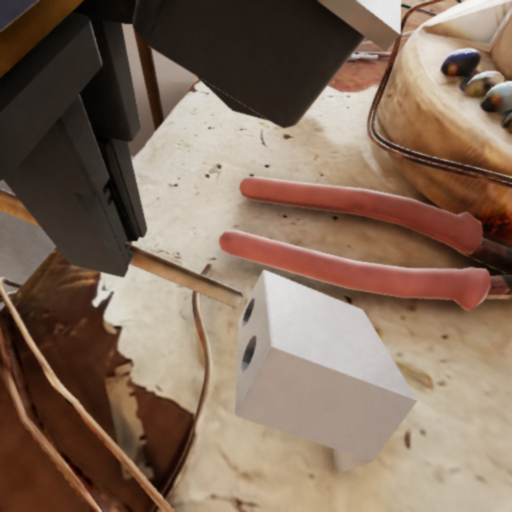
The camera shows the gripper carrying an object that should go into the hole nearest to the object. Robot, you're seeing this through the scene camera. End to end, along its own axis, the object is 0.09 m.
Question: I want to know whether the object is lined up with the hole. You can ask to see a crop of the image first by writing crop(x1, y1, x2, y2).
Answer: crop(160, 250, 300, 390)
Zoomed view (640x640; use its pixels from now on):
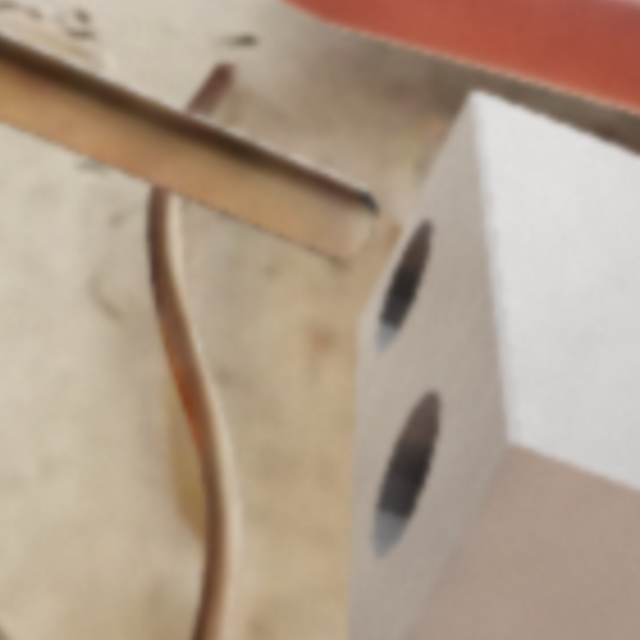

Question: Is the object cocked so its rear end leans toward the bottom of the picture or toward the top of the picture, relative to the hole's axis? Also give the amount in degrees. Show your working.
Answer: Leading end at (365, 230)
20 mm back along its center line: (105, 120)
If it were straight, that would be at (100, 128)
The difference has a component of 8.5 px toward the top of the picture
At about 14.65 px/mm, that's 8.5 / 14.65 = 0.6 mm
Its rear end leans asin(0.6 / 20) = 2° that way, so its leading end points toward the bottom of the picture
Answer: 2° up

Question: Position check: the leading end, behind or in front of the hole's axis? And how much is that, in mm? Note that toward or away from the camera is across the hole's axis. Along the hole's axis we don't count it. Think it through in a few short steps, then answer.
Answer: Leading end at (365, 230), hole at (403, 285)
Gap along the axis ≈ 5.4 mm
Pushed straight in, it lands at (435, 257)
Its miss has a component of 19.5 px toward the viewer
Scale that way ≈ 2.8 px/mm
Offset = 19.5 / 2.8 = 7.0 mm
Answer: 7.0 mm in front

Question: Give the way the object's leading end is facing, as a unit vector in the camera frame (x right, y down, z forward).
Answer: [0.88, 0.41, 0.25]

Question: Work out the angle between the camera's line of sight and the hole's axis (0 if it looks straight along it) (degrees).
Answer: 78

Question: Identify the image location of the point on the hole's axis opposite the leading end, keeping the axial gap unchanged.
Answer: (337, 260)
